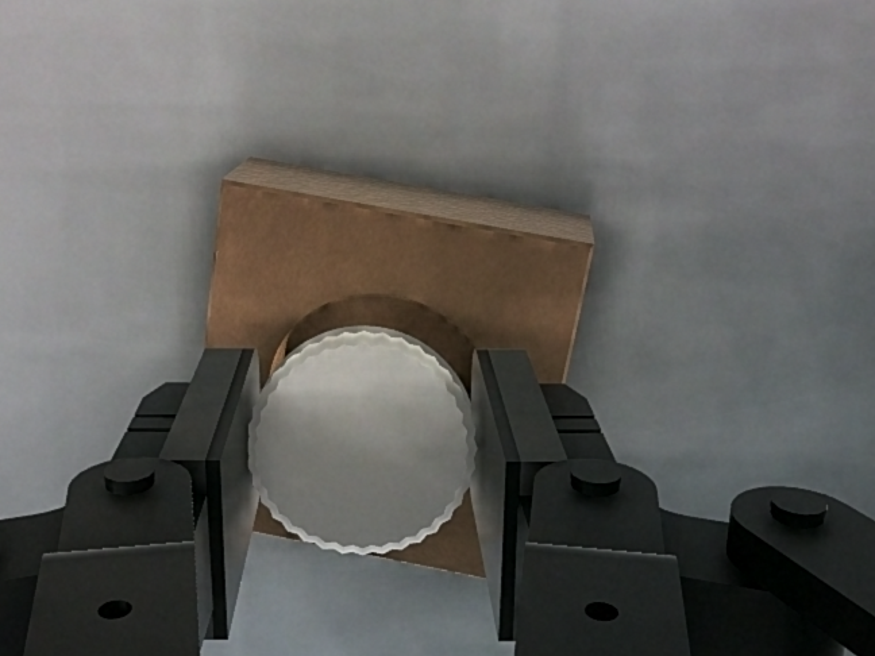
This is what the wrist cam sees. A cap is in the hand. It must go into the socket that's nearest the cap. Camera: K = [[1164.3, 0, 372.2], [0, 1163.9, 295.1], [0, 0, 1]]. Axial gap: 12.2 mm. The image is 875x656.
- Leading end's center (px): [365, 436]
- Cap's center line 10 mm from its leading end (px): [364, 443]
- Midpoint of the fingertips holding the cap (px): [365, 433]
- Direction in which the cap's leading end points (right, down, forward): [0.01, 0.02, 1.00]
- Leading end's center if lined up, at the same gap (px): [368, 434]
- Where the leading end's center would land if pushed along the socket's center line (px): [376, 403]
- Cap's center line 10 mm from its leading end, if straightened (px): [354, 467]
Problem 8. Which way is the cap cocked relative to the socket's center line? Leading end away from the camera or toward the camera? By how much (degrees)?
Away, 20°
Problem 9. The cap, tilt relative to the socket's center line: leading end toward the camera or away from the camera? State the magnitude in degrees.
Away, 20°
